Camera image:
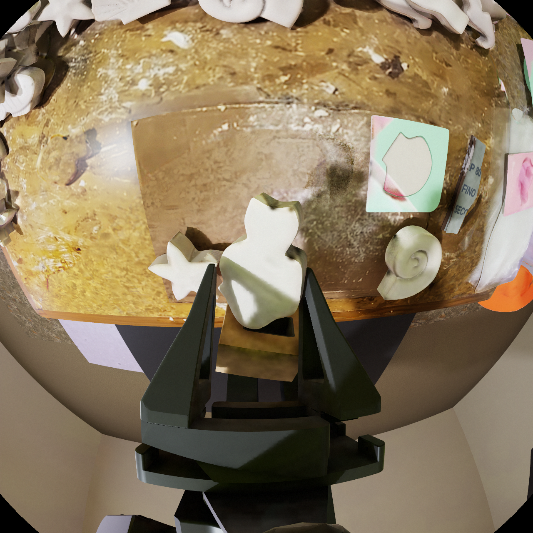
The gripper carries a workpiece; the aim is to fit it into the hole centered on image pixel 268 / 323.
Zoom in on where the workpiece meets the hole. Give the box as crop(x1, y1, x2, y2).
crop(160, 170, 360, 370)
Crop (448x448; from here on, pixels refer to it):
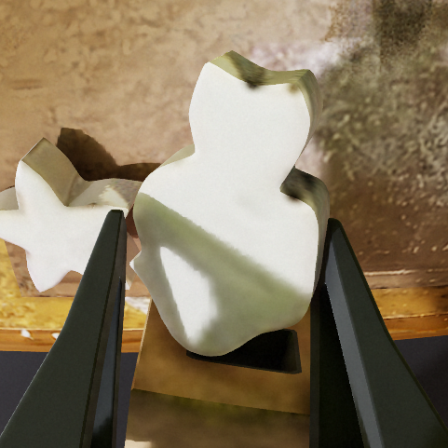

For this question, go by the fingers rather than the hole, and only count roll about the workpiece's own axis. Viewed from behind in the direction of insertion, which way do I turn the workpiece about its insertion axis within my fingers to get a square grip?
Anticlockwise

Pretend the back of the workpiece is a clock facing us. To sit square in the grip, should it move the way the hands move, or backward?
It should move backward, 26°.

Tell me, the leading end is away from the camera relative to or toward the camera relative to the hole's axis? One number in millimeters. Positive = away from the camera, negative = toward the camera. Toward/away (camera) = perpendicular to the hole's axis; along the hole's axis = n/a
-6.2

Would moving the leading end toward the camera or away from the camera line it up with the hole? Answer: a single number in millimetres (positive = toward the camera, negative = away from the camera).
-6.2

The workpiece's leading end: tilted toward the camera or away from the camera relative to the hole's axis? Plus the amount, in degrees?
1° away

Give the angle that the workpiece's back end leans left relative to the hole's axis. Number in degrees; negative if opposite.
-1

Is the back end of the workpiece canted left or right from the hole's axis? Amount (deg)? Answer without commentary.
1° right

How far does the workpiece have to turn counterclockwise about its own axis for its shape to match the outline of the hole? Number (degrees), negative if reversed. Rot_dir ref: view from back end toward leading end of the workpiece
21

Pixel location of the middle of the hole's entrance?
(243, 343)

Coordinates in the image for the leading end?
(199, 336)

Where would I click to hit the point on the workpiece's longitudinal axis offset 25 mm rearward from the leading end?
(216, 273)

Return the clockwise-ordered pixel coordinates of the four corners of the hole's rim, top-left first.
(193, 315), (293, 331), (297, 372), (188, 356)

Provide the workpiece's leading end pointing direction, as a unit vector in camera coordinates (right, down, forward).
[-0.22, 0.81, 0.55]

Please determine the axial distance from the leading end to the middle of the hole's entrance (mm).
4.0

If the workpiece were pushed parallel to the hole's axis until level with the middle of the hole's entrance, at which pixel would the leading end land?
(197, 346)

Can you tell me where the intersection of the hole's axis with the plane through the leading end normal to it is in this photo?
(246, 334)
